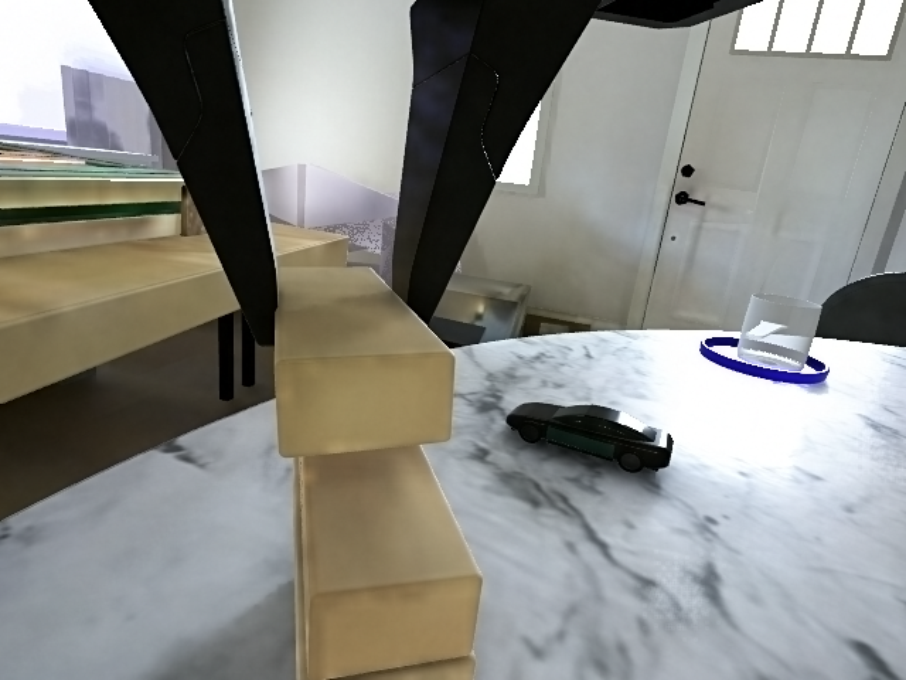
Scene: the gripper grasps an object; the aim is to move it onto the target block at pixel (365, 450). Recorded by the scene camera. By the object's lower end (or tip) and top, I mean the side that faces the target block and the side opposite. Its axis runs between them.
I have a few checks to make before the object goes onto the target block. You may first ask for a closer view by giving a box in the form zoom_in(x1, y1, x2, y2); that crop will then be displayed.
zoom_in(90, 120, 650, 680)
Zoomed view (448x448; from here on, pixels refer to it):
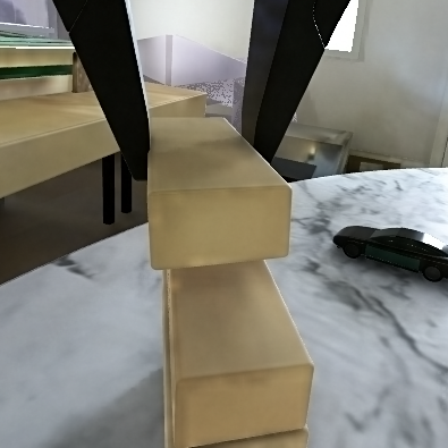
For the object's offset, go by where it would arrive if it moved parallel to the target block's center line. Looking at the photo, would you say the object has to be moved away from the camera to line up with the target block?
No
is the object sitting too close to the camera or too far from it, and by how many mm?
too far from the camera, 11.4 mm
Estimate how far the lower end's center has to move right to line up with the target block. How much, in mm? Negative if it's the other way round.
5.6
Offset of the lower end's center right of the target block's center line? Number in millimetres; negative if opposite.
-5.6
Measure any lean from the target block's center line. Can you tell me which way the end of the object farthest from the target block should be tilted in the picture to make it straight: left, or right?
Right
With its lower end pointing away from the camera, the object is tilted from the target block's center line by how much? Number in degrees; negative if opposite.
-1
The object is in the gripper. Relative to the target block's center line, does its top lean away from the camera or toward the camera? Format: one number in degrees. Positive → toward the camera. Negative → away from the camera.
-1
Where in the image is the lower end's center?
(200, 195)
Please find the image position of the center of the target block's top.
(220, 264)
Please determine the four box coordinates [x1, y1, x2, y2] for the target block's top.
[165, 207, 318, 384]
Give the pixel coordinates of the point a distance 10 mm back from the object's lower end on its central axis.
(200, 157)
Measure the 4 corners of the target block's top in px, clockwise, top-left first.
(165, 208), (242, 207), (318, 366), (173, 384)
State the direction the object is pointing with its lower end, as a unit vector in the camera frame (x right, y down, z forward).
[-0.05, 0.96, 0.28]
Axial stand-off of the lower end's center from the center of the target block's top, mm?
13.3 mm
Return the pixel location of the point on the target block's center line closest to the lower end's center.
(223, 213)
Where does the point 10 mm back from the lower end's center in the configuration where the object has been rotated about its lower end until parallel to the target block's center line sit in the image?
(202, 157)
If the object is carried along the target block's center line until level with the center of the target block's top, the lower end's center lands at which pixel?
(198, 242)
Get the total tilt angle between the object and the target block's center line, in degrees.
3°
